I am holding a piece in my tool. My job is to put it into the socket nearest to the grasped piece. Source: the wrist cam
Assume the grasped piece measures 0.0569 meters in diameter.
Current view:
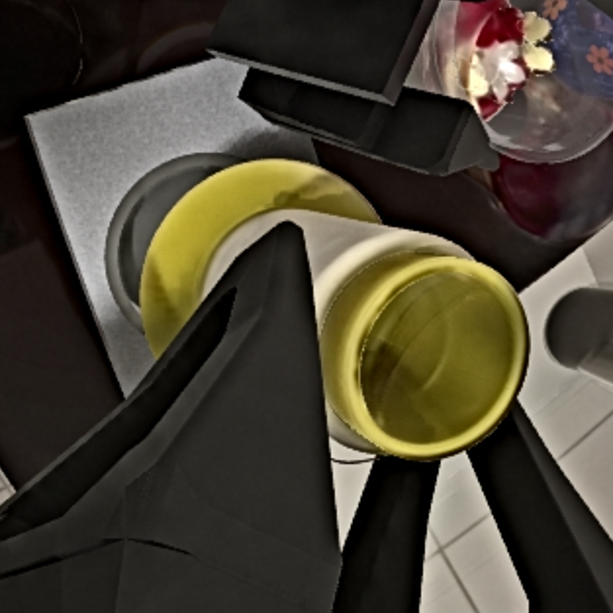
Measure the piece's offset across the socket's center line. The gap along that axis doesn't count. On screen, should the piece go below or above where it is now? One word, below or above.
below
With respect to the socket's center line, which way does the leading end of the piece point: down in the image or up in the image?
down
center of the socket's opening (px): (208, 255)
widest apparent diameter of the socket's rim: 180 px
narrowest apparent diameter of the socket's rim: 173 px
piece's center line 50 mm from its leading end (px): (381, 334)
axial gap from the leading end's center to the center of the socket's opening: 98 mm
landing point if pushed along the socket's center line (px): (176, 231)
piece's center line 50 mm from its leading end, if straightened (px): (373, 350)
